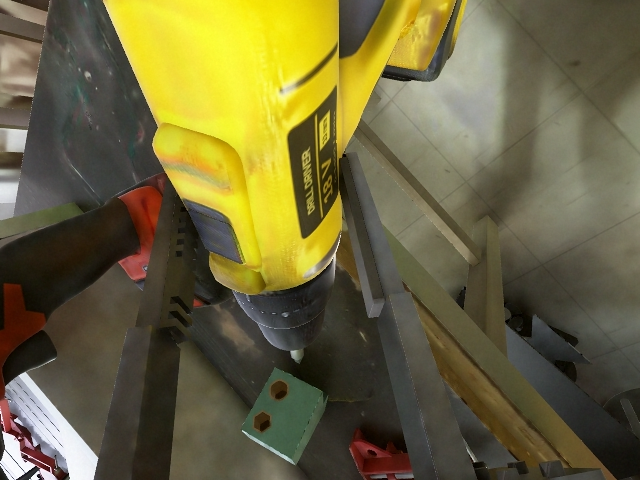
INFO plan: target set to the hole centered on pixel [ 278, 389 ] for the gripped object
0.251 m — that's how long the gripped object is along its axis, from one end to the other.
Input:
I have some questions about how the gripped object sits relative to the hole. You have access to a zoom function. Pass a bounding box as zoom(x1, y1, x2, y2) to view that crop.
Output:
zoom(250, 310, 350, 410)
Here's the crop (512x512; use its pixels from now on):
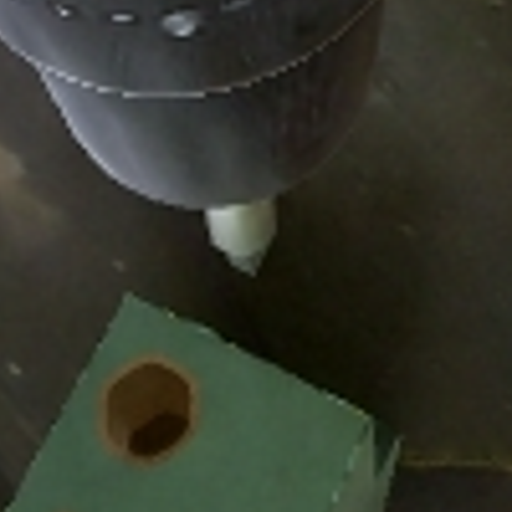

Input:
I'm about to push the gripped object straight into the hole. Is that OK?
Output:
No. Move the gripped object 20.7 mm left and 6.5 mm closer to the camera. Then guide it straight in.
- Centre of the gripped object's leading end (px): [251, 269]
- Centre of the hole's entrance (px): [148, 409]
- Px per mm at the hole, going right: 6.5
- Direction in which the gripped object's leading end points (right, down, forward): [0.02, 0.63, 0.78]
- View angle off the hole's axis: 16.4°
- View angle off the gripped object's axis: 19.5°

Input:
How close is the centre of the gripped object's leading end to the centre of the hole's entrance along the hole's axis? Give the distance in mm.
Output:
Can't tell exactly from this far: roughly 4 to 35 mm. A closer look would settle it.
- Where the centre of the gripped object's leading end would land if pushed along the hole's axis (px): [261, 326]
